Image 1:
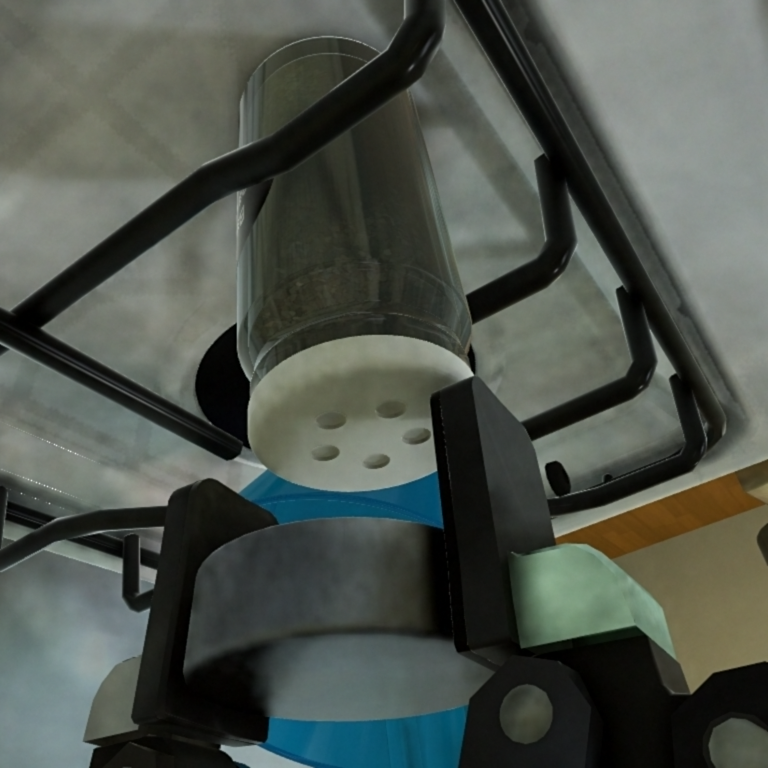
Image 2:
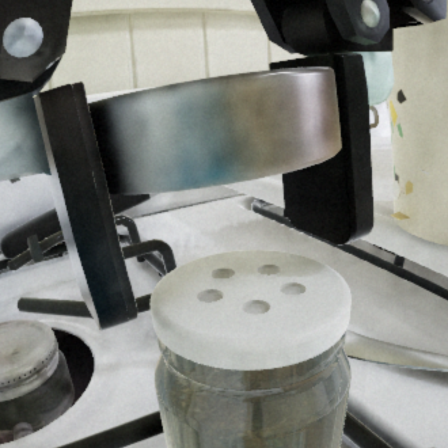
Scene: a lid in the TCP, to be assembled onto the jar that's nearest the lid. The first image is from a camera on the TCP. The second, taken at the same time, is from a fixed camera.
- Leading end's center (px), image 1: [350, 583]
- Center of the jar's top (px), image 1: [368, 437]
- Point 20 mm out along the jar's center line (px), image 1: [382, 549]
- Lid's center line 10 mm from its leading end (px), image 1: [350, 654]
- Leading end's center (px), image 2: [215, 160]
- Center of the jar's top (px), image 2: [250, 285]
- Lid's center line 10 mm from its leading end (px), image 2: [206, 104]
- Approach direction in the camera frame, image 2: [0.06, 0.88, 0.47]
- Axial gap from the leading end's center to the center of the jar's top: 24.6 mm
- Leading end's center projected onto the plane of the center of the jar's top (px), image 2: [223, 286]
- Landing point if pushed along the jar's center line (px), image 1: [336, 441]

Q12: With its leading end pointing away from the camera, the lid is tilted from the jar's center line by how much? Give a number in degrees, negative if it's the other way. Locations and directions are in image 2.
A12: -0.7

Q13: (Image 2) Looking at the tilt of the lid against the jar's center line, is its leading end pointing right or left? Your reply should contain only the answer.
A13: Right

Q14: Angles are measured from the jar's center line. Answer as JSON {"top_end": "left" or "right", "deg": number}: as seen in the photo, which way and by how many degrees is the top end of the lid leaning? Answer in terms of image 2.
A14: {"top_end": "left", "deg": 5.4}

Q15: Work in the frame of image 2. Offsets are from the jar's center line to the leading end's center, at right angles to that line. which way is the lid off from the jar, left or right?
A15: left

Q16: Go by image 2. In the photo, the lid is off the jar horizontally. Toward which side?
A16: The left side

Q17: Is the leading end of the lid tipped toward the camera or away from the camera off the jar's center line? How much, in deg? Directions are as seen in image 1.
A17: Away, 0.4°
